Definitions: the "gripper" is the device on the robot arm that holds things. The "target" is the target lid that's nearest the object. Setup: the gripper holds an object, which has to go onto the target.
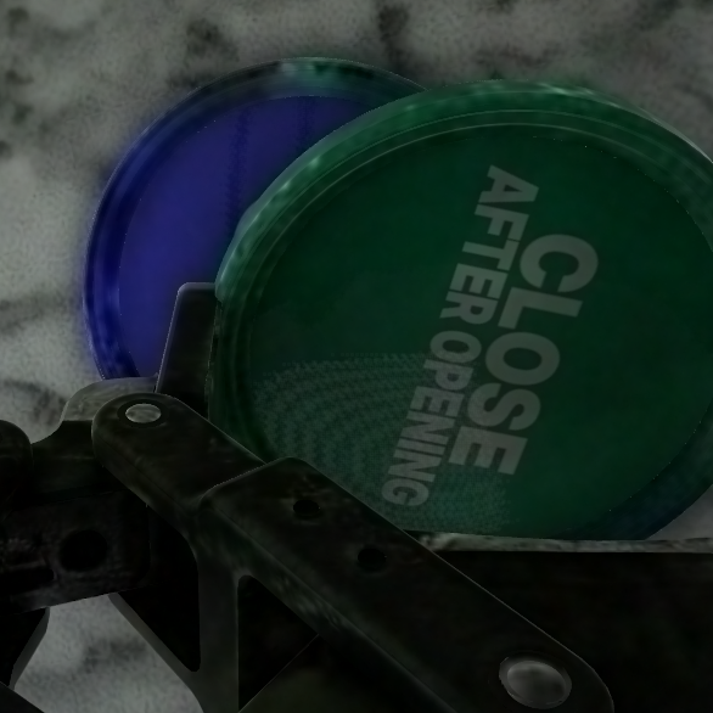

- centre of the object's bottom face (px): [480, 351]
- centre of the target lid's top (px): [298, 287]
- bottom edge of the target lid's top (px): [298, 517]
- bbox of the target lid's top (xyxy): [81, 60, 534, 516]
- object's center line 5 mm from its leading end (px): [486, 367]
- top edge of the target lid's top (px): [299, 55]
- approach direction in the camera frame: [0.20, -0.01, 0.98]

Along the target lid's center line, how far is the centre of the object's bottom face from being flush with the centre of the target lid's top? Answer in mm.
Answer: Hard to tell when looking along the axis: probably 11 to 32 mm. A side view would settle it.
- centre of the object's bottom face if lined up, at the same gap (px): [277, 283]

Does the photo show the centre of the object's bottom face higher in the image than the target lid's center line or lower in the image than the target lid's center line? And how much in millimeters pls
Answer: lower, 10.9 mm

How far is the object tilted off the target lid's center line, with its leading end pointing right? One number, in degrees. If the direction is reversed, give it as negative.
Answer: -9

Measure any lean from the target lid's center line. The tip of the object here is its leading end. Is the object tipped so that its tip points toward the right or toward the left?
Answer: Its tip points toward the left.

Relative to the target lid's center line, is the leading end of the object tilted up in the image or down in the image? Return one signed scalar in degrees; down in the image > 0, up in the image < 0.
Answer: -28

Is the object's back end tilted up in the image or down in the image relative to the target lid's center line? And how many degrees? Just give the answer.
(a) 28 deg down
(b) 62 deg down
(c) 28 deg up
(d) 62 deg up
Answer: a
